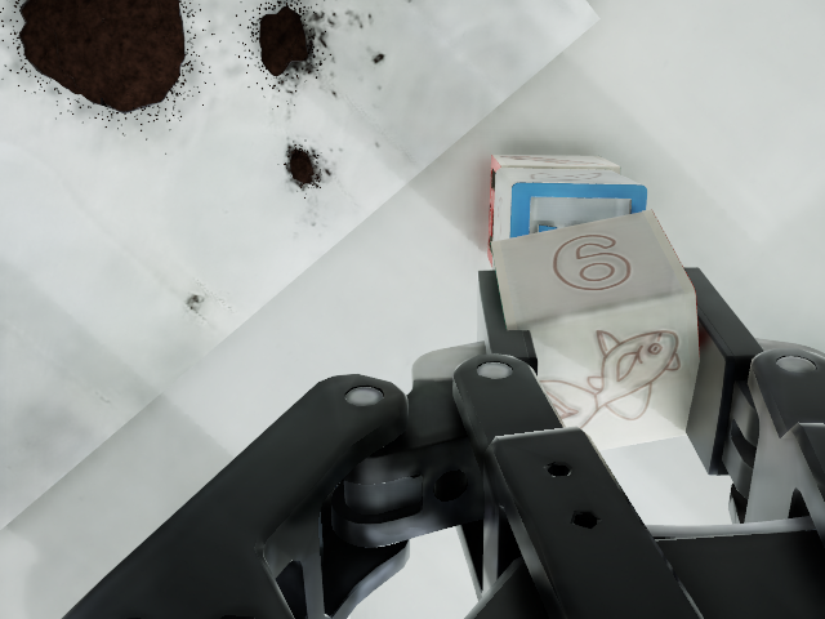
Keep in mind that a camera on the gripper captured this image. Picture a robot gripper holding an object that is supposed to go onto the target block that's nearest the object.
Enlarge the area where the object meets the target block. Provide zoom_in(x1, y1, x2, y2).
zoom_in(390, 110, 710, 430)
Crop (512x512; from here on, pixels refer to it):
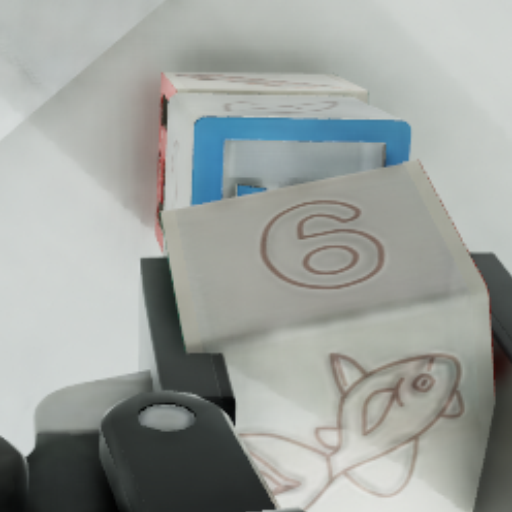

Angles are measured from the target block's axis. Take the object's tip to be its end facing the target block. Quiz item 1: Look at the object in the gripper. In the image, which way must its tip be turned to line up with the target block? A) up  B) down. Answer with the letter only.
B

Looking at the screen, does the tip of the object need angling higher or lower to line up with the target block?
Lower

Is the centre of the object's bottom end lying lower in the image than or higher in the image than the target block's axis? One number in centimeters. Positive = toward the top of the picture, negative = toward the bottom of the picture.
-0.3

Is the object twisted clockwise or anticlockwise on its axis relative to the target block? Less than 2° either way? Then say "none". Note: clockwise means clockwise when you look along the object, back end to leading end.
anticlockwise

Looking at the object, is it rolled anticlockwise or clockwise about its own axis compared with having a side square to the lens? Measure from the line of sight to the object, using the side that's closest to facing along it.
clockwise

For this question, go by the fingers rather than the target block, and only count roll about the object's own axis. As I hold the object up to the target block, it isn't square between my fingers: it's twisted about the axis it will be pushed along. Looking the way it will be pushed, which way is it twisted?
Counterclockwise

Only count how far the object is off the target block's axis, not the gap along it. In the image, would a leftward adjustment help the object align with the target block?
No

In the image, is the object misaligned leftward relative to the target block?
Yes
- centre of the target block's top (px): (297, 224)
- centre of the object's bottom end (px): (302, 290)
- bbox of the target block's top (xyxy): [183, 115, 415, 328]
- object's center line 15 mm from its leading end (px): (325, 359)
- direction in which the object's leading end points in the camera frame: [-0.02, -0.53, 0.85]
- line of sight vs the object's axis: 33°
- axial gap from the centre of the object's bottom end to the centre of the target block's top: 2.7 cm
